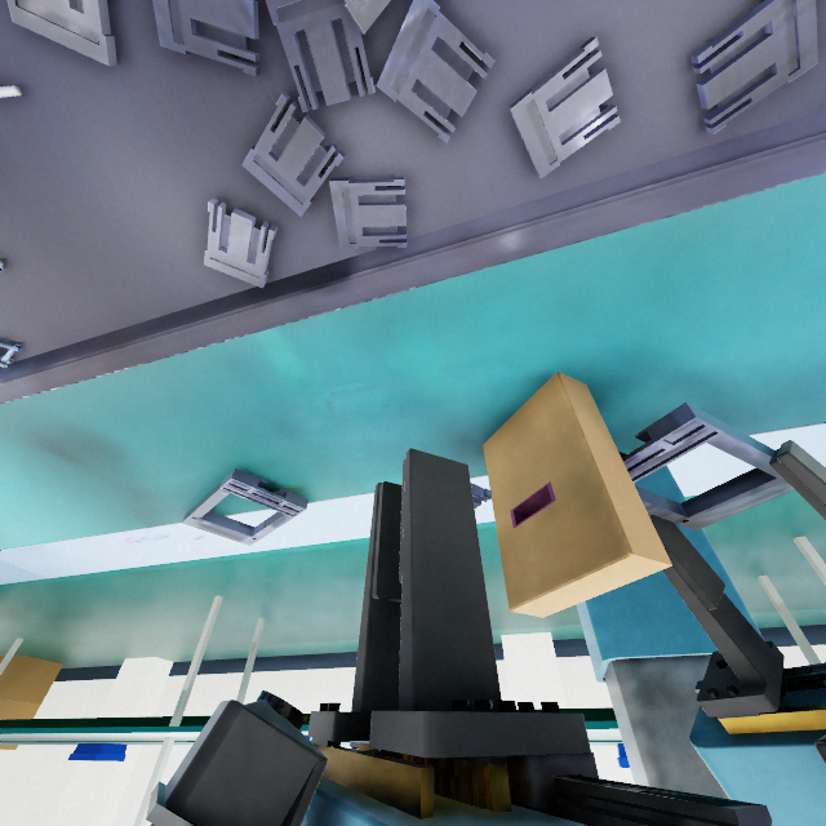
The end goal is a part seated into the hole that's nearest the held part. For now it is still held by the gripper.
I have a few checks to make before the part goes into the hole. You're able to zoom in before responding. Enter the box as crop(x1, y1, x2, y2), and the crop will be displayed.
crop(460, 440, 600, 580)
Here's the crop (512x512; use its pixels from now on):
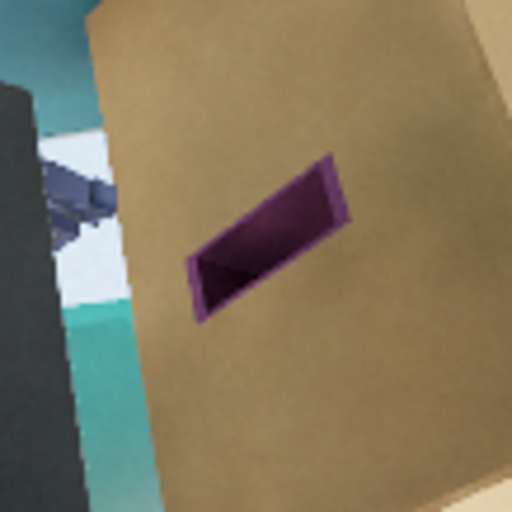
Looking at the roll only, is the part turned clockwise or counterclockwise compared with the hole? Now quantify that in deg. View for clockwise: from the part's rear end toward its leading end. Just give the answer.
Clockwise, 7 degrees
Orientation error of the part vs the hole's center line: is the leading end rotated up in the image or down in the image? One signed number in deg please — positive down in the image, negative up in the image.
6
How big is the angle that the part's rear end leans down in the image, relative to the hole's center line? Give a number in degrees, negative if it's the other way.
-6
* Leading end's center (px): (65, 232)
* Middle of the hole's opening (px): (261, 241)
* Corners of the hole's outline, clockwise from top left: (195, 257), (319, 165), (336, 224), (206, 313)
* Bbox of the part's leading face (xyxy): [17, 186, 117, 276]
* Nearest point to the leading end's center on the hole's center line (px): (67, 181)
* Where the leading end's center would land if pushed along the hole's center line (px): (262, 291)
